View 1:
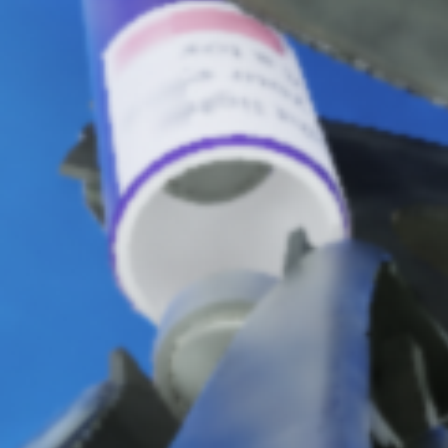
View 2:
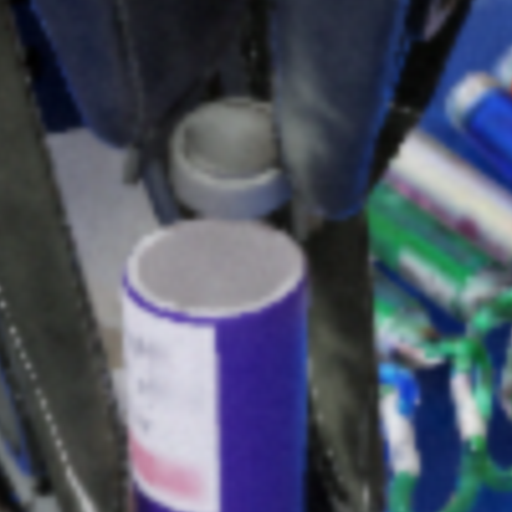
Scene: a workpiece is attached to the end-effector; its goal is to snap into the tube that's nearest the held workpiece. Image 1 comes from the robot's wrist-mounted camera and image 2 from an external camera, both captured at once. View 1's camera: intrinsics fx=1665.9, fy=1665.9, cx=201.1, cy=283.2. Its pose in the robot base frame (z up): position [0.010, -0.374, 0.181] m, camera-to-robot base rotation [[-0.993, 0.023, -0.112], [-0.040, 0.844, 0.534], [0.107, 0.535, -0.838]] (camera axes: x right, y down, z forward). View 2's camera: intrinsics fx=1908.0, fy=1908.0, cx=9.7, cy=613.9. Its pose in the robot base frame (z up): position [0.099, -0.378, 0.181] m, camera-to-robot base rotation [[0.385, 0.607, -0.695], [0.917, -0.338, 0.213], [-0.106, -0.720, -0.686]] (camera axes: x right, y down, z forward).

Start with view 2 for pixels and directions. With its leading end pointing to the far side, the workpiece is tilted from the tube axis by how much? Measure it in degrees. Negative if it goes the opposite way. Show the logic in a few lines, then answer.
Leading end at (235,175)
10 mm back along its center line: (236,58)
If it were straight, that would be at (231,36)
The difference has a component of 17.9 px to the near side
At about 7.67 px/mm, that's 17.9 / 7.67 = 2.3 mm
Its back end leans asin(2.3 / 10) = 13° that way, so its leading end points to the far side
=> 13

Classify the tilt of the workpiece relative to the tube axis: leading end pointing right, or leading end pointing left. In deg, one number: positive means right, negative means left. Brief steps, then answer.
Leading end at (235,175)
10 mm back along its center line: (236,58)
If it were straight, that would be at (231,36)
The difference has a component of 3.8 px right
At about 16.08 px/mm, that's 3.8 / 16.08 = 0.2 mm
Its back end leans asin(0.2 / 10) = 1° that way, so its leading end points left
=> -1

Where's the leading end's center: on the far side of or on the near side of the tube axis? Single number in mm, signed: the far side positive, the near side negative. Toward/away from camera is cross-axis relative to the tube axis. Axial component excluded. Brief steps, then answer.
View 2: leading end at (235,175), tube at (214,266)
View 1: leading end at (245,344), tube at (229,246)
Let g be the gap along the axis, d the offset away from view 2's camera, and s the offset to the right in view 2
s ≈ 1.6 mm
In view 2 it looks 5.9 mm out along the axis: 0.83 g + 0.55 d = 5.9
In view 1 it looks -0.4 mm across the axis (right is positive): 0.76 d - 0.65 s = -0.4
Solving: g = 6.6 mm, d = 0.8 mm
=> 0.8
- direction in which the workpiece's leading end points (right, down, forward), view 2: [0.09, 0.54, 0.84]
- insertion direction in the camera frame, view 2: [0.11, 0.72, 0.69]
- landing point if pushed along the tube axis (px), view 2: (237,258)
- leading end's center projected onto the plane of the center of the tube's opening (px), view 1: (229,275)

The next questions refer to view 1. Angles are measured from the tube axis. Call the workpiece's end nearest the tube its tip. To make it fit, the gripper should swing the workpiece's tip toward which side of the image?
Left
